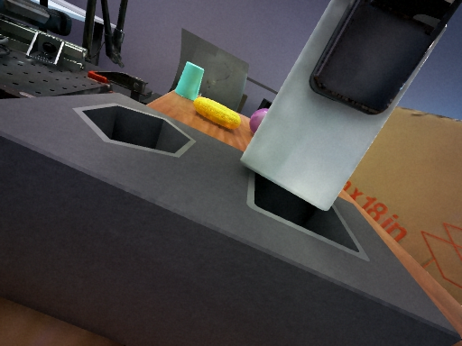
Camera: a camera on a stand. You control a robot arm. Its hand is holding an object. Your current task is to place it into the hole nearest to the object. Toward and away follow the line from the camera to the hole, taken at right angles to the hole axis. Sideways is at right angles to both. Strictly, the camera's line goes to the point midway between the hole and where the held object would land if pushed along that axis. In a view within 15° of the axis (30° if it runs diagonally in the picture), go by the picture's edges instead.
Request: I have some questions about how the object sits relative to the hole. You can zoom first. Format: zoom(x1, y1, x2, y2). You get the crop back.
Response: zoom(200, 90, 450, 340)
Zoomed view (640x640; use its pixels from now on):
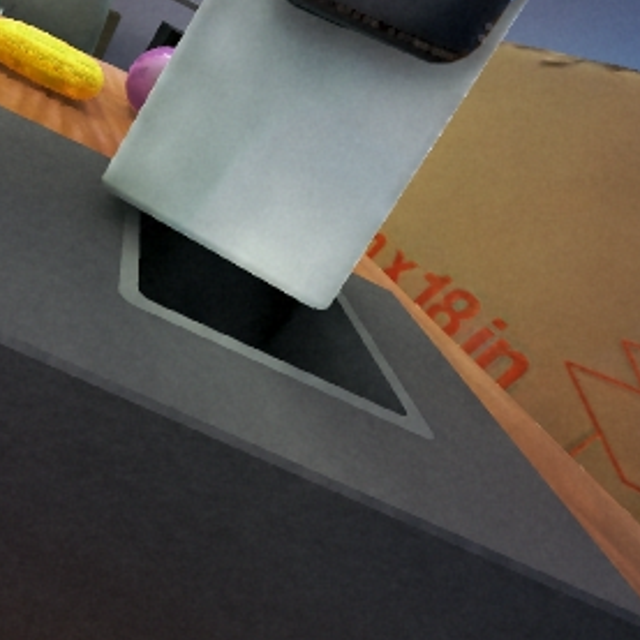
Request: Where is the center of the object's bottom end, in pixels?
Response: [219, 216]
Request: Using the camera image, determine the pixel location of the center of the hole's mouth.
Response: [249, 280]
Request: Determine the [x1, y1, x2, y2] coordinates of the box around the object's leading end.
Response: [95, 151, 324, 318]
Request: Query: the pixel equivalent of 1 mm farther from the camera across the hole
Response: 2.5
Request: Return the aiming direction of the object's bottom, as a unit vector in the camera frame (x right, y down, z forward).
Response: [-0.40, 0.83, 0.39]
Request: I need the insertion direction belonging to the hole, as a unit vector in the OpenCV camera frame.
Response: [-0.41, 0.82, 0.40]
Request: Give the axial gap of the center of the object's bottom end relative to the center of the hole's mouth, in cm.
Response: 0.24 cm
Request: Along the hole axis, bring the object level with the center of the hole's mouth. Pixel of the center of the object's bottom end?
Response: [212, 228]
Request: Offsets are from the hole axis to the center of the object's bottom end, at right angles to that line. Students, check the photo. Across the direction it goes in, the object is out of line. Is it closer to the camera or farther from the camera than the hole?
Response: Farther
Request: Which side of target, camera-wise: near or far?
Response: Far.
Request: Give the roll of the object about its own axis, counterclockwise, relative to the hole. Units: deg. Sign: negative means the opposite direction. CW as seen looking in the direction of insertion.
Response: -16
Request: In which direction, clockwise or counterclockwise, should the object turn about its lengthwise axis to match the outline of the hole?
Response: counterclockwise
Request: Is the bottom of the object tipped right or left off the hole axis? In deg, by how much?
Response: right, 1°
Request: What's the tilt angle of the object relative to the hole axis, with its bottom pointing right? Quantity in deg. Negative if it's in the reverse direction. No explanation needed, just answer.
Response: 1
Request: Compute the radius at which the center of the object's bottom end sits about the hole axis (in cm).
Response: 1.42 cm
